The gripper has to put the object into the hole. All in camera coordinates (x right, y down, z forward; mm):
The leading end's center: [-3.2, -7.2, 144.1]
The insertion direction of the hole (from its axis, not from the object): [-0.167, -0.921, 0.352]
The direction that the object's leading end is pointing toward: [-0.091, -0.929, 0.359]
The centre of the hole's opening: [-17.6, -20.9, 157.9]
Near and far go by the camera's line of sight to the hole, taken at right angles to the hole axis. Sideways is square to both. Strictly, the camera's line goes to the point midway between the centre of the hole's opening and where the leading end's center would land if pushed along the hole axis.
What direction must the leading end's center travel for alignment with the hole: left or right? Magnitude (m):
Left, 0.0113 m
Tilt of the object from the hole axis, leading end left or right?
Right
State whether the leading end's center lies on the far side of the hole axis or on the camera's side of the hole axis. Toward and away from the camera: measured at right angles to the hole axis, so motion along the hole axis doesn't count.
Camera's side
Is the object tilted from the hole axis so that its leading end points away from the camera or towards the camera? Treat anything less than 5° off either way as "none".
none
